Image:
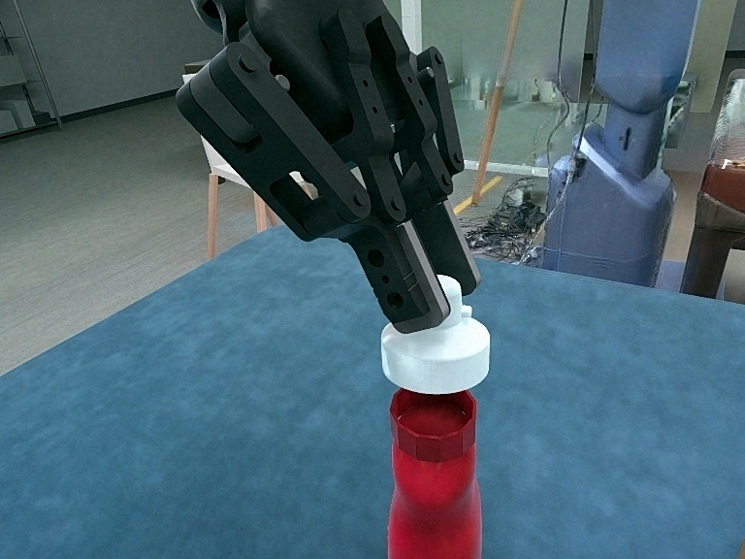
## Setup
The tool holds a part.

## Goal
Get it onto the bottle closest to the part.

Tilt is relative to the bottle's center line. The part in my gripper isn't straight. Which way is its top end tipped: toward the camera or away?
Away from the camera.

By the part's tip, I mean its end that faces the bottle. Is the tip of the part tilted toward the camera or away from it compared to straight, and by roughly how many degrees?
Toward the camera, 9°

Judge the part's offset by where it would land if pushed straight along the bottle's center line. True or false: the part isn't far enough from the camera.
False

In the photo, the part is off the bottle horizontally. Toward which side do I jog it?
The left side

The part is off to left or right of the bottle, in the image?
Right
